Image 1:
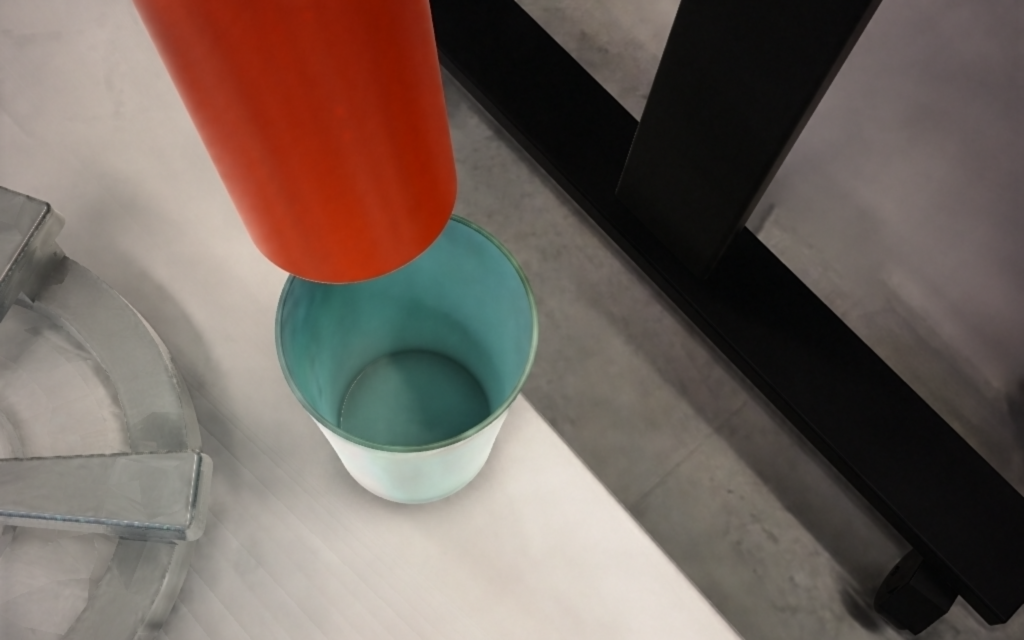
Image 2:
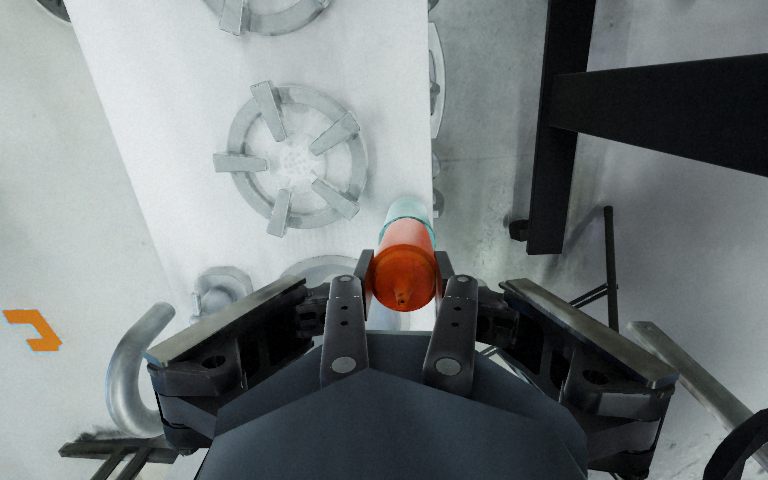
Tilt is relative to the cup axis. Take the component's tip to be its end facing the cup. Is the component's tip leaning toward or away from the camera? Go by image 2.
It's leaning away from the camera.

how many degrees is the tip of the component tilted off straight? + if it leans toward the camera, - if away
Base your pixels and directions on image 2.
-11°

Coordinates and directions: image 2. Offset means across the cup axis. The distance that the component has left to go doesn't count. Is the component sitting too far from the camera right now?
No

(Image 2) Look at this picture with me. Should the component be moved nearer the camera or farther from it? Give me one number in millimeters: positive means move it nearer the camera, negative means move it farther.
-14.1 mm

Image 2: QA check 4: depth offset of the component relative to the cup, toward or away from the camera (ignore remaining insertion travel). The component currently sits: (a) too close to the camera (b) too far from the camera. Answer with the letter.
a
